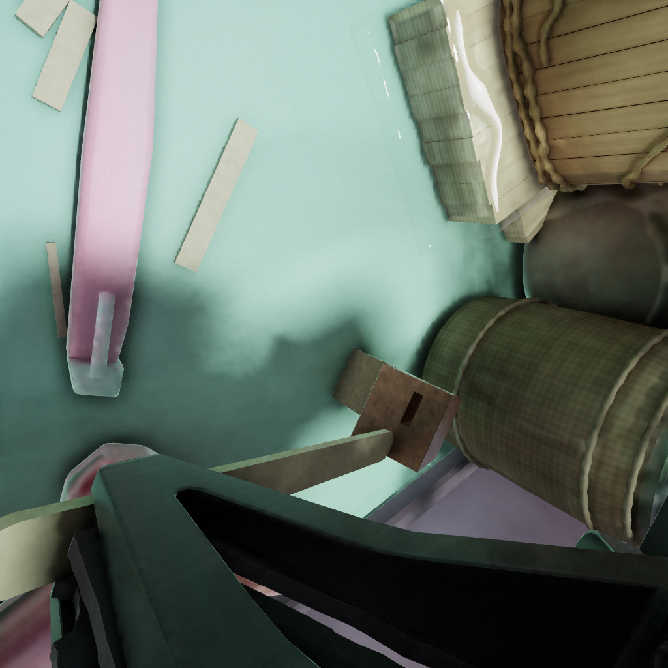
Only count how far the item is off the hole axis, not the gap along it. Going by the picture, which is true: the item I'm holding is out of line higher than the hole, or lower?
lower
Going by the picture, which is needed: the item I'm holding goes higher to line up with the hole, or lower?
higher
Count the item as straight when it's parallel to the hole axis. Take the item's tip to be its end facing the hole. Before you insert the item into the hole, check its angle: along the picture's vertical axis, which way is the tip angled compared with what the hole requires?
Up
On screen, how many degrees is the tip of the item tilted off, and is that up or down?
3.2°, up
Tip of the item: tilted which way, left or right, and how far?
10.9° to the right
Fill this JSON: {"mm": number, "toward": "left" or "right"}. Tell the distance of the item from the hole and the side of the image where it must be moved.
{"mm": 7.2, "toward": "right"}
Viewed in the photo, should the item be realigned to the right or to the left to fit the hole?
Right
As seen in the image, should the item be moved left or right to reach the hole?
Right
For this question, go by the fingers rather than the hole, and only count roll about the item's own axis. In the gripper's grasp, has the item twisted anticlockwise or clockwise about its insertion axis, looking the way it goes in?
Anticlockwise
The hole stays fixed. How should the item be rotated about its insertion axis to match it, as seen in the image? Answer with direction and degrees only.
clockwise 5.1 degrees
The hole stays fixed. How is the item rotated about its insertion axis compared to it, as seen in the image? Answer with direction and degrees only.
counterclockwise 5.1 degrees
